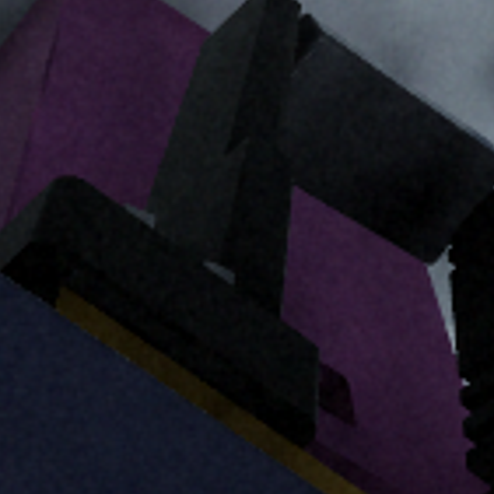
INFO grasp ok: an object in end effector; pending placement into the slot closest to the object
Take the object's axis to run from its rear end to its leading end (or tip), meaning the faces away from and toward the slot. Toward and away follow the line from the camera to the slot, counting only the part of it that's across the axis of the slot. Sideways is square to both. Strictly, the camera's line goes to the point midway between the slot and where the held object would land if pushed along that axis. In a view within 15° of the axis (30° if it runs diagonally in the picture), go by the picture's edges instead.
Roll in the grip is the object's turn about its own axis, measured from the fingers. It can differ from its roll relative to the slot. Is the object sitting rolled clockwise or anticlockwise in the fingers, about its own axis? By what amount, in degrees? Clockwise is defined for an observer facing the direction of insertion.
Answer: 15 degrees anticlockwise
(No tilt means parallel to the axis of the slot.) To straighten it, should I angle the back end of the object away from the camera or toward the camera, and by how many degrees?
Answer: Toward the camera, 9 degrees
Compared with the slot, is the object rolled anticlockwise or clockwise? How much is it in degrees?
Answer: 13 degrees anticlockwise
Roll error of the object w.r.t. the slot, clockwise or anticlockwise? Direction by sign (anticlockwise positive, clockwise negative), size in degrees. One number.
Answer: 13
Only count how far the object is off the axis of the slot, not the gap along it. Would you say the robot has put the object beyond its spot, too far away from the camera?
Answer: Yes
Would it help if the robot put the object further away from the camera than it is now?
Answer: No
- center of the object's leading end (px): [327, 198]
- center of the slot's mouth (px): [221, 325]
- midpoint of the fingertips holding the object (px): [382, 119]
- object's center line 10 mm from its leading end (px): [372, 143]
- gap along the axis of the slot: 1.6 cm
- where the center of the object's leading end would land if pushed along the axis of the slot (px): [259, 279]
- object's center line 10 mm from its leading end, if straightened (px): [371, 146]
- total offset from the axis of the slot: 1.5 cm
